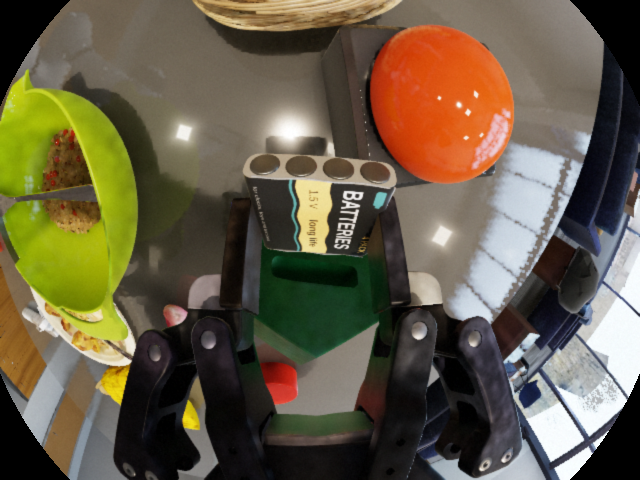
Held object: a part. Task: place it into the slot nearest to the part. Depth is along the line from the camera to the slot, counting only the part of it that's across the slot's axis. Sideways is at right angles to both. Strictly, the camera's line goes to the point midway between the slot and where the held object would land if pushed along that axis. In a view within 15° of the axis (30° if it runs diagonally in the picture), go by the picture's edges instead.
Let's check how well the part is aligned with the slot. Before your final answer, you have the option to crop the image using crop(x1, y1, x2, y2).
crop(220, 130, 440, 350)
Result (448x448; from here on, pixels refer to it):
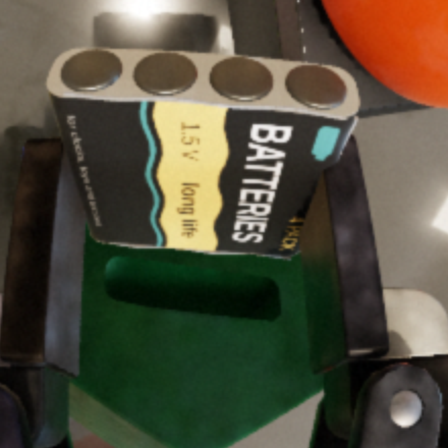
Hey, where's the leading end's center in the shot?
x=196, y=230
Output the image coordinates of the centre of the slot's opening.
x=196, y=289
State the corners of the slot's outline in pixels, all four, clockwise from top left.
x=107, y=254, x=278, y=278, x=282, y=322, x=102, y=300
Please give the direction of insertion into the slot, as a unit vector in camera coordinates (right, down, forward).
[-0.28, 0.56, 0.78]
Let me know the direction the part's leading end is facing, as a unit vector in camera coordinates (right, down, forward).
[-0.04, 0.52, 0.85]
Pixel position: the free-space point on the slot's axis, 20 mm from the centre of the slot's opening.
x=220, y=248
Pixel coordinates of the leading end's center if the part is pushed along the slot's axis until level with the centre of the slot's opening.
x=169, y=286
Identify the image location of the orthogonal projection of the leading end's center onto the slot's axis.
x=227, y=235
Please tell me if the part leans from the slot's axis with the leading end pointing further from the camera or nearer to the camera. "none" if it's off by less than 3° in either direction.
further
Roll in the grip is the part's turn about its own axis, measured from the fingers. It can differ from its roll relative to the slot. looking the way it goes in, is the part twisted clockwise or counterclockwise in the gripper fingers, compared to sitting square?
clockwise
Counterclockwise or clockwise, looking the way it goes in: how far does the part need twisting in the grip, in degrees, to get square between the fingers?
counterclockwise, 5 degrees
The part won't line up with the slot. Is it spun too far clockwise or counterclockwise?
It's spun 4° too far clockwise.
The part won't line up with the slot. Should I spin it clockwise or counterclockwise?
Spin it 4° counterclockwise.
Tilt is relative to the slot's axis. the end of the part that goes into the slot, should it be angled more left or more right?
left
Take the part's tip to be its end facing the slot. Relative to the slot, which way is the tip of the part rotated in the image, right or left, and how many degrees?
Right, 11 degrees
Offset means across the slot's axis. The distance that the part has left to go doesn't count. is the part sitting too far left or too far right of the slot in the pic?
too far left
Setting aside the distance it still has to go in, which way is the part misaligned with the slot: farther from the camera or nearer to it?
Nearer
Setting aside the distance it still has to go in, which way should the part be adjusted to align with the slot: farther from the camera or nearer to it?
Farther
